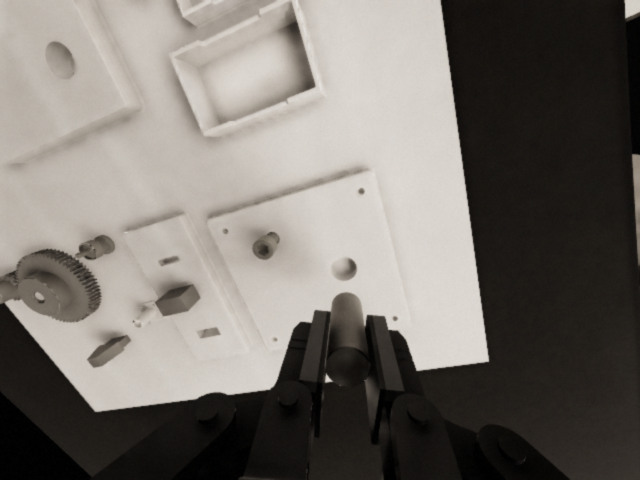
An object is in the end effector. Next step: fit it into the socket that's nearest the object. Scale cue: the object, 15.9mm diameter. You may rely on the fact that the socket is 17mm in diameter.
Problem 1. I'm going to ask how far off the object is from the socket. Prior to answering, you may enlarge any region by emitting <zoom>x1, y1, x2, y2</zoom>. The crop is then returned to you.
<zoom>220, 170, 450, 400</zoom>
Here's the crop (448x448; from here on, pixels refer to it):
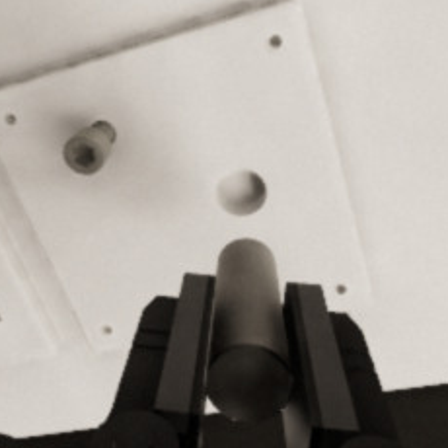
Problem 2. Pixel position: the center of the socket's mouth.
[240, 193]
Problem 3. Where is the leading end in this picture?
[246, 264]
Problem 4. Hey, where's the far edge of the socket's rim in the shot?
[238, 215]
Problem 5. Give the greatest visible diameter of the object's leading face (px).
59
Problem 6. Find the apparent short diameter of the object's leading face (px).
54
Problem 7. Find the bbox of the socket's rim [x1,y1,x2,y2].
[214, 169, 266, 215]
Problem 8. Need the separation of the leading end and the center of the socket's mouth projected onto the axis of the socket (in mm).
33
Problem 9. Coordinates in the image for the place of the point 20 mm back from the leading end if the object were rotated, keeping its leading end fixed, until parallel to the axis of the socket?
[244, 315]
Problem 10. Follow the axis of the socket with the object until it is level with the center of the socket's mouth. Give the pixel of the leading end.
[249, 205]
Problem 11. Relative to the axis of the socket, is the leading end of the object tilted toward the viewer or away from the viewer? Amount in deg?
10 deg away
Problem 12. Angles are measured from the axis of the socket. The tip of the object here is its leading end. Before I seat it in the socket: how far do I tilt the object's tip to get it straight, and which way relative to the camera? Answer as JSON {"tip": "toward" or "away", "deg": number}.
{"tip": "toward", "deg": 10}
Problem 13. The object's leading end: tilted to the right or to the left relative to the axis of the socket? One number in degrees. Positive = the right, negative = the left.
-1
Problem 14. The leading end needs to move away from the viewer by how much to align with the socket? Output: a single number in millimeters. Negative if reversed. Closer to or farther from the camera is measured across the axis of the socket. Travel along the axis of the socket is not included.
-4
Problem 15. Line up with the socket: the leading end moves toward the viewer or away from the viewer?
toward
